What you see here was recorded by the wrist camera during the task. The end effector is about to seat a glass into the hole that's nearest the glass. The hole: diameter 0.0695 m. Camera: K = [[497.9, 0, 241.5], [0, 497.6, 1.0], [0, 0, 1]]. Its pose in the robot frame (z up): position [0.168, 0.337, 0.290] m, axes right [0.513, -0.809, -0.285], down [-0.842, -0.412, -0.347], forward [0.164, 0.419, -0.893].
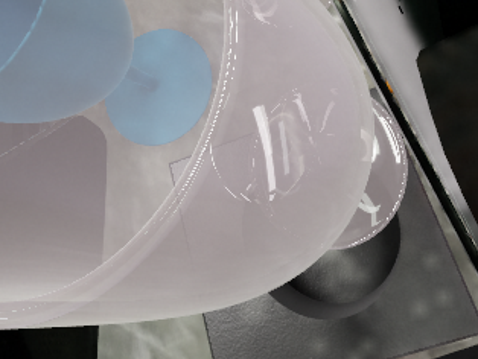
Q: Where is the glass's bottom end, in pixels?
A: (324, 161)
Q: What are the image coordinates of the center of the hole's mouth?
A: (317, 227)
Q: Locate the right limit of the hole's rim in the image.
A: (400, 229)
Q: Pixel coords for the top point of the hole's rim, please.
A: (313, 145)
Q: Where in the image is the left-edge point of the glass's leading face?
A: (249, 163)
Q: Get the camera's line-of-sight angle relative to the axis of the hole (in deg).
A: 9.2
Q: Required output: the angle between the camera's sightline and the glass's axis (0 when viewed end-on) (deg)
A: 13.3
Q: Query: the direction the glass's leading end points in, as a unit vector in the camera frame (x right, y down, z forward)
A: [0.37, 0.36, 0.86]
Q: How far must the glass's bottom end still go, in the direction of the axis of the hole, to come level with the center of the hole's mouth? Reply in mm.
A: Unclear when looking along the axis: probably 8 to 34 mm. A side view would help.
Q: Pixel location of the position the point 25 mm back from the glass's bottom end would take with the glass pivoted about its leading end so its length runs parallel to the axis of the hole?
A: (315, 157)
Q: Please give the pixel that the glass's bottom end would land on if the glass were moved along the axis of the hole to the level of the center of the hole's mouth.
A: (329, 163)
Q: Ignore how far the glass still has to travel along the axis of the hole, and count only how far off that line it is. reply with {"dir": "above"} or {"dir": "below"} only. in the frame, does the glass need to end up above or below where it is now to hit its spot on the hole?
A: {"dir": "below"}
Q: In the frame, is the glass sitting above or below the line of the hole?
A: Above
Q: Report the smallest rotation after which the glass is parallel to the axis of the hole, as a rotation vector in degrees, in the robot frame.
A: [5, 2, 0]
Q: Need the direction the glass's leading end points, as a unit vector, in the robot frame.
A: [0.03, -0.08, -1.00]
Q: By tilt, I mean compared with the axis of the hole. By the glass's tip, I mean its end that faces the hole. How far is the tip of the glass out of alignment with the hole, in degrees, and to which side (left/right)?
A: 4.9 degrees, right
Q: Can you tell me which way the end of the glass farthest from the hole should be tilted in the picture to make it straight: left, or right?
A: Right
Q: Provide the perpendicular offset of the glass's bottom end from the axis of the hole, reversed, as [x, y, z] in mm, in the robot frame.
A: [-26.3, -8.9, 0.0]
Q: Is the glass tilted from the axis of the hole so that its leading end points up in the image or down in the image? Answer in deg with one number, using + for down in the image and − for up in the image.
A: 1.2
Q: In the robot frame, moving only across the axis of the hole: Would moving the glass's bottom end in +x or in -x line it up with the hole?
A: -x
